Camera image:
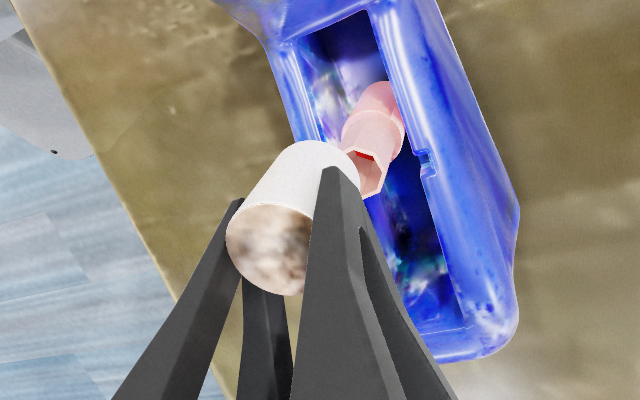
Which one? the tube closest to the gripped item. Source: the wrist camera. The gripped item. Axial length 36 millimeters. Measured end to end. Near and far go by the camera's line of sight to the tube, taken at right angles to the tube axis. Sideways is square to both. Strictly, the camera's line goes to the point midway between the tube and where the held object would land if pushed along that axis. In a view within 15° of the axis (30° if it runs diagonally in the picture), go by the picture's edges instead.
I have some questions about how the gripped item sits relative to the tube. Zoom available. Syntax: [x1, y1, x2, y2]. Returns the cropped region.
[210, 0, 510, 300]
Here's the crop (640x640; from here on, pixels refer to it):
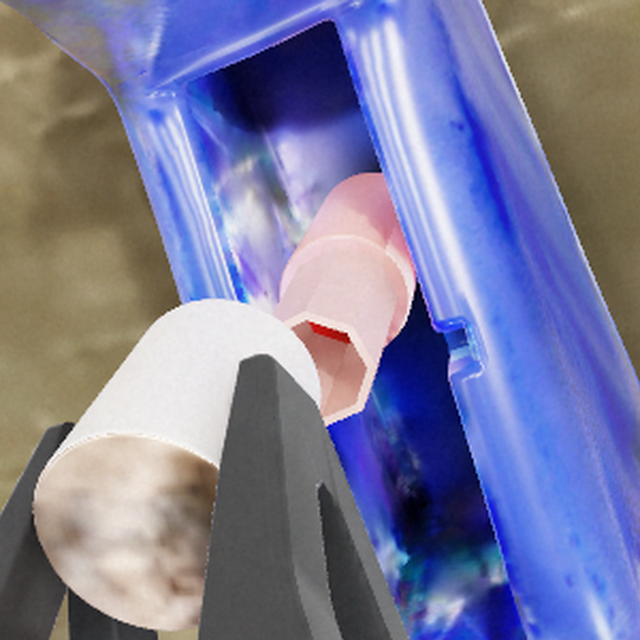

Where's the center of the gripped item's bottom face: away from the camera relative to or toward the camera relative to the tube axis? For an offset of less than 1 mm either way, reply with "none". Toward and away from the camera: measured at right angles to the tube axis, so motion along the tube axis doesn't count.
Toward

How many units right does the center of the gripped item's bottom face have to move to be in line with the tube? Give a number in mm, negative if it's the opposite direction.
10.4

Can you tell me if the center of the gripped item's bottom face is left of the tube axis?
Yes
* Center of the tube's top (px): (313, 371)
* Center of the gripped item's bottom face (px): (226, 386)
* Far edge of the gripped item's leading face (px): (194, 458)
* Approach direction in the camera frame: [0.24, -0.47, 0.85]
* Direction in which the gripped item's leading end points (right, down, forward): [0.24, -0.48, 0.84]
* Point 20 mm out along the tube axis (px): (289, 428)
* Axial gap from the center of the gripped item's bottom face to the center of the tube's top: 31.1 mm
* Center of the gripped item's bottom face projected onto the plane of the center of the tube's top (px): (274, 302)
